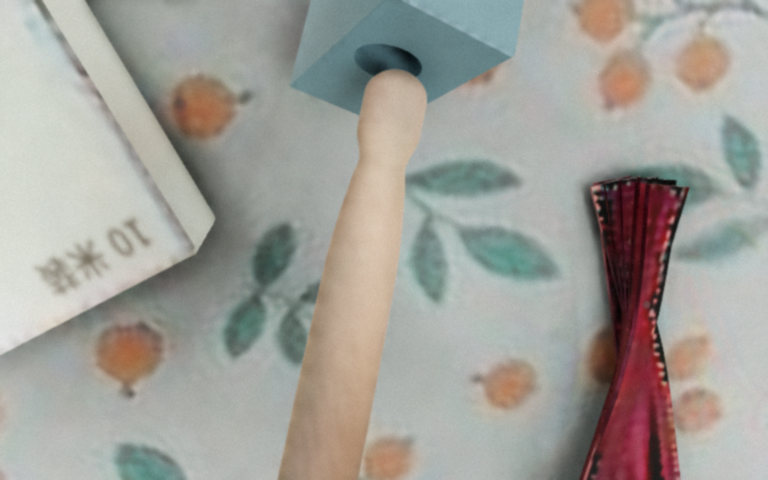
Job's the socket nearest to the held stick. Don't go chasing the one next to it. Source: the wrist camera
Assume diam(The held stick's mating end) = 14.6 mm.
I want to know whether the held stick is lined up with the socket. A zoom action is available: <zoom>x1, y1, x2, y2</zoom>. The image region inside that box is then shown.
<zoom>270, 20, 550, 300</zoom>
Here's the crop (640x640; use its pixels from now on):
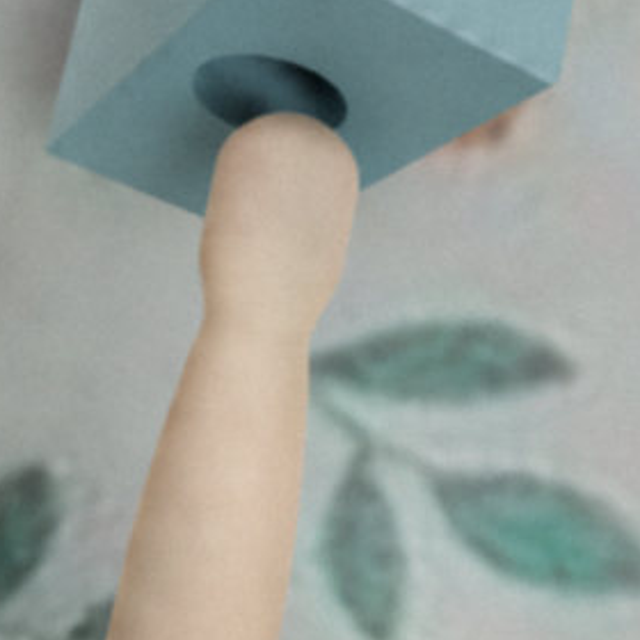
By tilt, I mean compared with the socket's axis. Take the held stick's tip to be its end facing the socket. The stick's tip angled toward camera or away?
toward
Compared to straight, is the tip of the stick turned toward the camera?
Yes
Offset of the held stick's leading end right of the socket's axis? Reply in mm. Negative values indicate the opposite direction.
3.5
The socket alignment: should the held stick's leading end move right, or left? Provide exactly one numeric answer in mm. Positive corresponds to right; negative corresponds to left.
-3.5
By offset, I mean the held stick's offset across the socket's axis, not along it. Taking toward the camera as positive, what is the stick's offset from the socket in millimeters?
2.4 mm
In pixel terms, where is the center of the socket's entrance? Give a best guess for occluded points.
(269, 98)
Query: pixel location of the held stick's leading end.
(298, 120)
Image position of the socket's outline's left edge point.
(191, 81)
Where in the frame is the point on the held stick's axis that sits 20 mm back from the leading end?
(261, 304)
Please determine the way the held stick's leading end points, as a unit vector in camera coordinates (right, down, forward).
[0.19, -0.96, 0.18]
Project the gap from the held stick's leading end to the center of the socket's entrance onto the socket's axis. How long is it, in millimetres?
2.9 mm
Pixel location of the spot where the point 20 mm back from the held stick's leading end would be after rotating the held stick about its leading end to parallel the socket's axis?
(261, 300)
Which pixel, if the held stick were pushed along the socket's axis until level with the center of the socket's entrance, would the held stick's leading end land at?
(304, 94)
